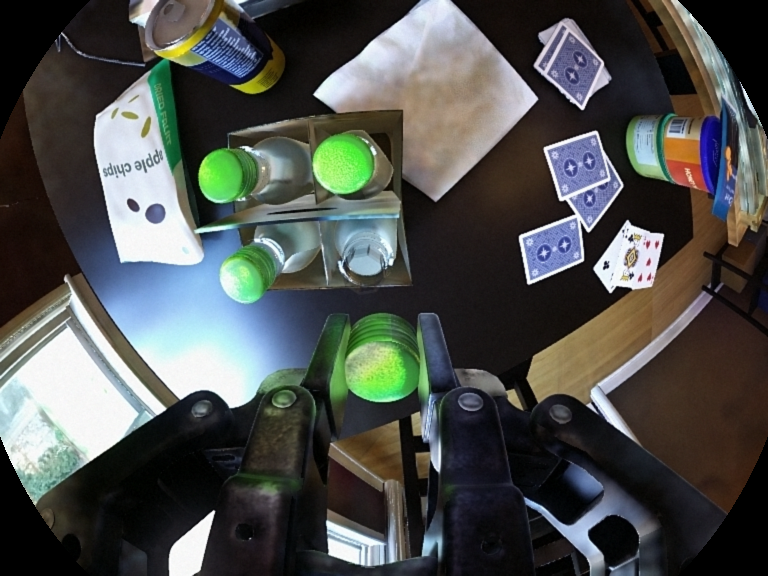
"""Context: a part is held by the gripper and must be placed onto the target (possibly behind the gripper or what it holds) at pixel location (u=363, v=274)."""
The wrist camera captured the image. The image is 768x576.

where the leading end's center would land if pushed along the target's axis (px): (381,300)
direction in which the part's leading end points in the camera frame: [0.00, -0.38, 0.93]
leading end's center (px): (382,344)
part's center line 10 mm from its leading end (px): (382,360)
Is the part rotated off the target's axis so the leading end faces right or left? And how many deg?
0.9 deg right
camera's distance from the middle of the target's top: 12.8 cm
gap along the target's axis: 3.51 cm
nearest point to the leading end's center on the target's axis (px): (359,312)
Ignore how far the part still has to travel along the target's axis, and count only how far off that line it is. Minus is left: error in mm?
8.5 mm
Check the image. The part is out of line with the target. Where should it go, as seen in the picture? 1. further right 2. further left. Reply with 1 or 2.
2
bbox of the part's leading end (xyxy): [346, 312, 418, 372]
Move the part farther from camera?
No
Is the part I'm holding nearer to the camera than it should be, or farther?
It's farther than it should be.
